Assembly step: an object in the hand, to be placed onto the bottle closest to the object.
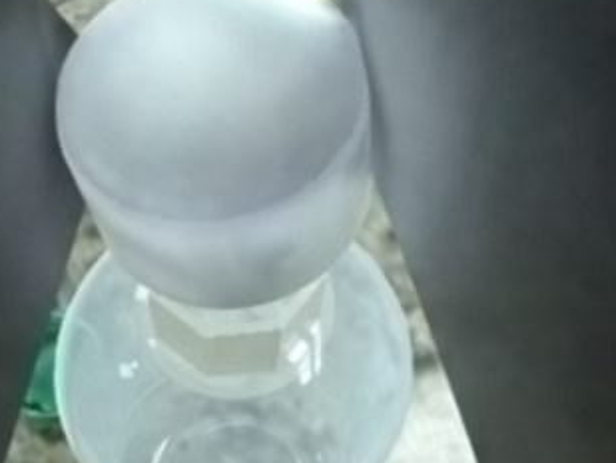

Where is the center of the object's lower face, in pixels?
[231, 181]
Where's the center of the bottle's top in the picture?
[233, 252]
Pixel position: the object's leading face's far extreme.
[230, 69]
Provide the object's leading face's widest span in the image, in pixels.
279 px
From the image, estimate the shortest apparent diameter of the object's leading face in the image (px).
238 px
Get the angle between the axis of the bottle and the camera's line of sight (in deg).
25 deg
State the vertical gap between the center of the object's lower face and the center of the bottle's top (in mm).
21 mm
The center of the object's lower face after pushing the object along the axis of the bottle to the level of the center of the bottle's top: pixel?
[232, 263]
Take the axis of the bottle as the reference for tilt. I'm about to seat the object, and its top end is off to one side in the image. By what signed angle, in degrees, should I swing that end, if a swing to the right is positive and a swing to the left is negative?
6°
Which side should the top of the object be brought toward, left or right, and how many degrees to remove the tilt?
Right, 6°
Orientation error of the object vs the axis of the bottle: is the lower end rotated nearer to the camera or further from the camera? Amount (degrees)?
Further, 1 deg
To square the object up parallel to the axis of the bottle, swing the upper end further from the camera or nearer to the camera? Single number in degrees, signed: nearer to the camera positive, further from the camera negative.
-1
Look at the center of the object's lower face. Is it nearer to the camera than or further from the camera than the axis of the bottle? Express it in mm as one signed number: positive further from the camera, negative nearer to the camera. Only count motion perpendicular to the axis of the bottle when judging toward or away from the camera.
-2
